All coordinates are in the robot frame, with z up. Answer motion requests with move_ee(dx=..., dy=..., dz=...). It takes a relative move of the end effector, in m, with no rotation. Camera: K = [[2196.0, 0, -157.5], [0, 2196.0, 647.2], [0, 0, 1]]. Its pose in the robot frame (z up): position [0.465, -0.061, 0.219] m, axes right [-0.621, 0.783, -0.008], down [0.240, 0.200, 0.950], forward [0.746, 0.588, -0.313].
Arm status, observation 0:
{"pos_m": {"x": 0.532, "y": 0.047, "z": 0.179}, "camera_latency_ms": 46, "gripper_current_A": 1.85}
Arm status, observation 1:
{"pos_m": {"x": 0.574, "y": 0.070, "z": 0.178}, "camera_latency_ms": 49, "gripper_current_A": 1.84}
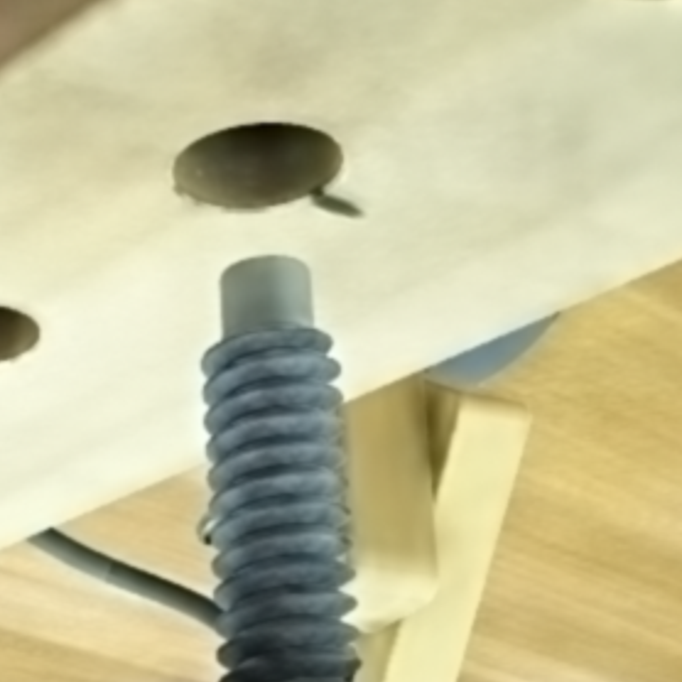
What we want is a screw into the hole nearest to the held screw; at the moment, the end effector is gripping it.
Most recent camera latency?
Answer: 49 ms

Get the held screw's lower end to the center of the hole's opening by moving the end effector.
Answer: move_ee(dx=0.004, dy=0.004, dz=-0.013)

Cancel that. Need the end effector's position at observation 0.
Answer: {"x": 0.532, "y": 0.047, "z": 0.179}
